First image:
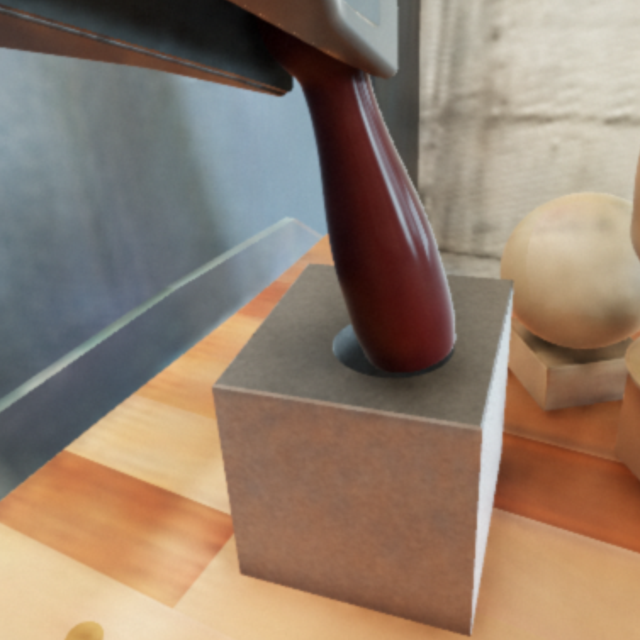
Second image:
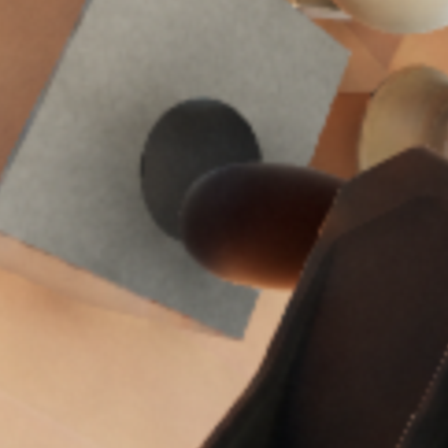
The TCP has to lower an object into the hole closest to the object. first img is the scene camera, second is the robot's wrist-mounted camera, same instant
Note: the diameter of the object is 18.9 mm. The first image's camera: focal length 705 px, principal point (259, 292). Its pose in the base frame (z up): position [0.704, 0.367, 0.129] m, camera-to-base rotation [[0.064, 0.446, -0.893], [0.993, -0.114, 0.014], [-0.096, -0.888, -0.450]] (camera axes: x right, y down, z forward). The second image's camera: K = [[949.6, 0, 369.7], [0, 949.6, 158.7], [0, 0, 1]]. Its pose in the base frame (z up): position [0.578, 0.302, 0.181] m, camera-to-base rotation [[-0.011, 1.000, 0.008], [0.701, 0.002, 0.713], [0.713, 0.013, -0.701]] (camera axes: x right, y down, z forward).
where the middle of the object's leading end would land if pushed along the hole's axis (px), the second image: (212, 219)
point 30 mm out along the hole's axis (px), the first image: (390, 205)
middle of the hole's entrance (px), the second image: (204, 171)
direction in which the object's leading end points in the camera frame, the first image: [0.32, 0.85, 0.42]
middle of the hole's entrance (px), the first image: (392, 344)
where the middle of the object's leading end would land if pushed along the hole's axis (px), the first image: (411, 364)
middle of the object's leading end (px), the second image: (226, 220)
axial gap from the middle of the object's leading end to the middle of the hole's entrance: 3.6 mm
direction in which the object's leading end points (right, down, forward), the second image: [-0.53, 0.01, 0.85]
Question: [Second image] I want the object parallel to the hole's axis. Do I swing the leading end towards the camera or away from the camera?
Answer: towards
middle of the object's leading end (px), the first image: (411, 348)
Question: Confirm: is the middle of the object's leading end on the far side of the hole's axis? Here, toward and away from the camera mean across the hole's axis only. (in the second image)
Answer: yes
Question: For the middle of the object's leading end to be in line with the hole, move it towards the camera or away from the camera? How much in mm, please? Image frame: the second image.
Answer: 2.4 mm towards
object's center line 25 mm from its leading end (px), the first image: (378, 233)
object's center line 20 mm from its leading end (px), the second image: (282, 227)
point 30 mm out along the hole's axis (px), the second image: (329, 176)
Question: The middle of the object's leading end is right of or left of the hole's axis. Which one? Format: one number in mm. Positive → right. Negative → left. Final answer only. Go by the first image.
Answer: 3.6
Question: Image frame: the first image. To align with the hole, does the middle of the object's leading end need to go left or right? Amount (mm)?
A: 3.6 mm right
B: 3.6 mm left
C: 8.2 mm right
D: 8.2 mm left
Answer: B
